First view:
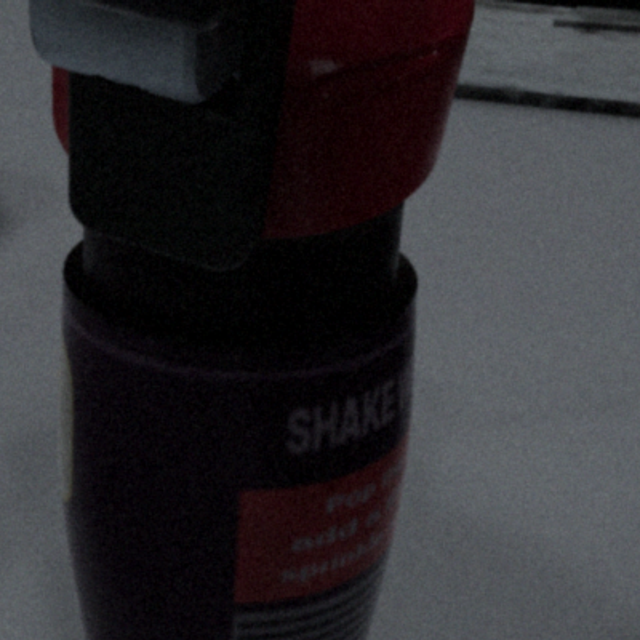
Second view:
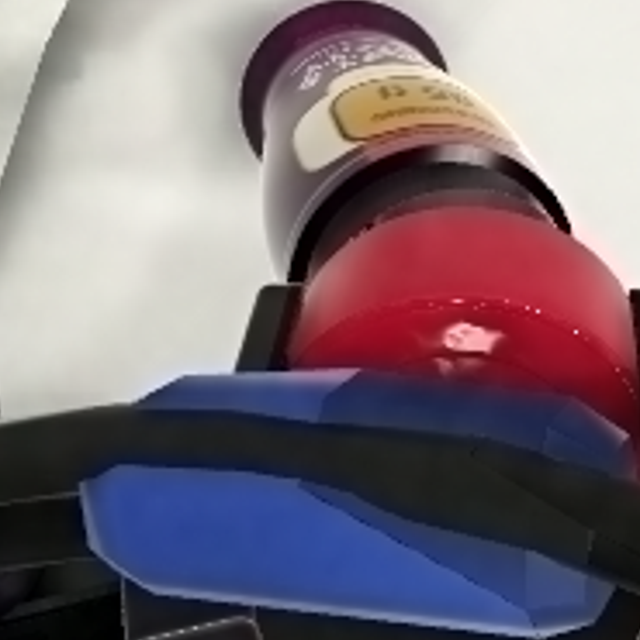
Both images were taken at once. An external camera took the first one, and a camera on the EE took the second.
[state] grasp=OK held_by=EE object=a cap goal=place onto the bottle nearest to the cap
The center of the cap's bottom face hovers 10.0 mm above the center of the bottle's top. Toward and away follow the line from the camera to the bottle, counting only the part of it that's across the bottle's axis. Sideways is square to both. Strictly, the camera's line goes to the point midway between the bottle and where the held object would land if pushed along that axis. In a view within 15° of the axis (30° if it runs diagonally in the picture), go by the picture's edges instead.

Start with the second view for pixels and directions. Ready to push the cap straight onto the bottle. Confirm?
No. Swing the cap's tail end 19 deg to the right and 2 deg toward the viewer, pivoting on its leading end. Then slide it straight on.
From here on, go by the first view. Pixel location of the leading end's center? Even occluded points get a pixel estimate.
(246, 114)
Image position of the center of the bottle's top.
(242, 188)
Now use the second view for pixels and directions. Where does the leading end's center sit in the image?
(468, 347)
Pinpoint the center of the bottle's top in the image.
(452, 314)
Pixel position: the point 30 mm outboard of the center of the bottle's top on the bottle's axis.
(505, 422)
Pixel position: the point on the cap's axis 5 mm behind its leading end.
(467, 370)
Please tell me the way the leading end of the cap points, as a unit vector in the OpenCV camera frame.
[-0.01, -0.51, 0.86]
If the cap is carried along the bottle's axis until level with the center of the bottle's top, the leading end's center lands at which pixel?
(452, 315)
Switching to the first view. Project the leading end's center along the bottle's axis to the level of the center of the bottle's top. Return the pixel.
(243, 188)
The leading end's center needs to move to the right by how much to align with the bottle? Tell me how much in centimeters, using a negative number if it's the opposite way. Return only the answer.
-0.01
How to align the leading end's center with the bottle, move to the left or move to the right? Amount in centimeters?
Left, 0.01 cm
